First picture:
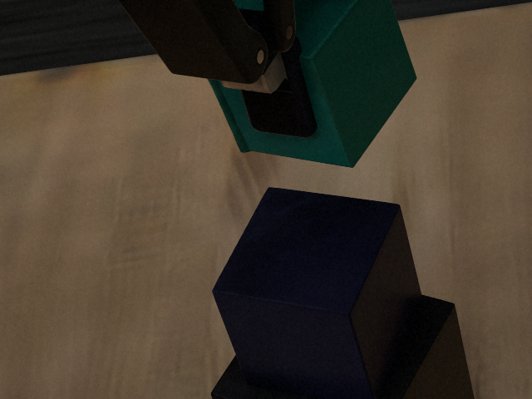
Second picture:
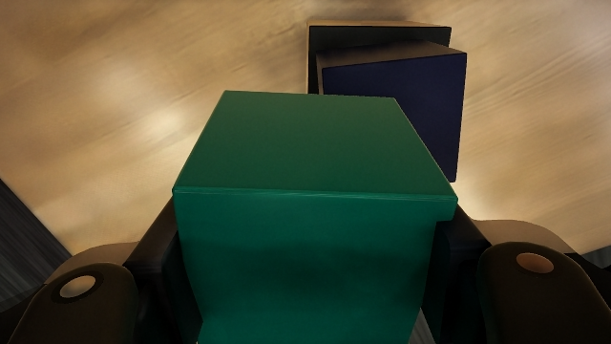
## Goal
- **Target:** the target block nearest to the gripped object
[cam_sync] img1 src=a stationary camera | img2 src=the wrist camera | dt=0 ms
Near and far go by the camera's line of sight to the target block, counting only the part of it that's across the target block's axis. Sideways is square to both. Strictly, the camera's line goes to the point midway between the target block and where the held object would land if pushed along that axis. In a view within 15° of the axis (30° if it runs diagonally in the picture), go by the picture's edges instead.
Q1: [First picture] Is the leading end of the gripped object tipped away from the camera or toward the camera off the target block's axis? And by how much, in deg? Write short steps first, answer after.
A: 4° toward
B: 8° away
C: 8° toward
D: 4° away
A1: Leading end at (327, 115)
30 mm back along its center line: (299, 44)
If it were straight, that would be at (309, 45)
The difference has a component of 4.1 px away from the camera
At about 1.92 px/mm, that's 4.1 / 1.92 = 2.1 mm
Its back end leans asin(2.1 / 30) = 4° that way, so its leading end points toward the camera
So: A

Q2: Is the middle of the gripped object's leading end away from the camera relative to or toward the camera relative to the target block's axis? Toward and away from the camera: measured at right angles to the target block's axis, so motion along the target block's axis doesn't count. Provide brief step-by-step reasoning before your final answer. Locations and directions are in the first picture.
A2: The first picture: leading end at (327, 115), target block at (306, 246)
The second picture: leading end at (306, 168), target block at (394, 129)
Let g be the gap along the axis, d the offset away from the first picture's camera, and s the offset to the right in the first picture
s ≈ 18.7 mm
In the first picture it looks 39.3 mm out along the axis: 0.71 g + 0.7 d - 0.02 s = 39.3
In the second picture it looks -26.2 mm across the axis (right is positive): -1.0 d + 0.03 s = -26.2
Solving: g = 29.5 mm, d = 26.8 mm
So: Away

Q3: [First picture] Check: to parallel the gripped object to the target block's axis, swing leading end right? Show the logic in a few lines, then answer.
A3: Leading end at (327, 115)
30 mm back along its center line: (299, 44)
If it were straight, that would be at (309, 45)
The difference has a component of 8.5 px left
At about 3.16 px/mm, that's 8.5 / 3.16 = 2.7 mm
Its back end leans asin(2.7 / 30) = 5° that way, so its leading end points right
So: No

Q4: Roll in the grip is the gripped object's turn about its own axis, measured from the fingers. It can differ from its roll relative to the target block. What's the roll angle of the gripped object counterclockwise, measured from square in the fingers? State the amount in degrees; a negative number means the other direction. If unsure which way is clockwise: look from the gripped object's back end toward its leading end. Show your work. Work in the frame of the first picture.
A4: Across its leading end, its midline runs from (272, 108) to (386, 123)
Square in the fingers, that would run from (269, 113) to (389, 118)
So it's rolled about 7° clockwise
So: -7

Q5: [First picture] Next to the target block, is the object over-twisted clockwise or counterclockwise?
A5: clockwise

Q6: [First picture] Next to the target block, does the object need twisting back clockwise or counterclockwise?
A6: counterclockwise

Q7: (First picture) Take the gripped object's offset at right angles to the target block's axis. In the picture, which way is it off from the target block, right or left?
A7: right

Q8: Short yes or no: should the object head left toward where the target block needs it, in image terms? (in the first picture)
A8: Yes
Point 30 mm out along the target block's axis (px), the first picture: (286, 182)
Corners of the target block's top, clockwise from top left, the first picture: (267, 185), (401, 202), (349, 314), (209, 291)
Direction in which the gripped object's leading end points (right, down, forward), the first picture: [0.32, 0.72, 0.62]
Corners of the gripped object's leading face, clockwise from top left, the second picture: (222, 89), (397, 97), (371, 230), (232, 225)
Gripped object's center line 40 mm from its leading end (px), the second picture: (310, 274)
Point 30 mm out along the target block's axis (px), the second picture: (419, 162)
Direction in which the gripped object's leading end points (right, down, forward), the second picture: [-0.02, -0.53, 0.85]
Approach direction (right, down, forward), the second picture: [-0.02, -0.43, 0.90]
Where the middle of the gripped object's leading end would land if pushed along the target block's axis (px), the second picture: (305, 135)
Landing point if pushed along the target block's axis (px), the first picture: (344, 178)
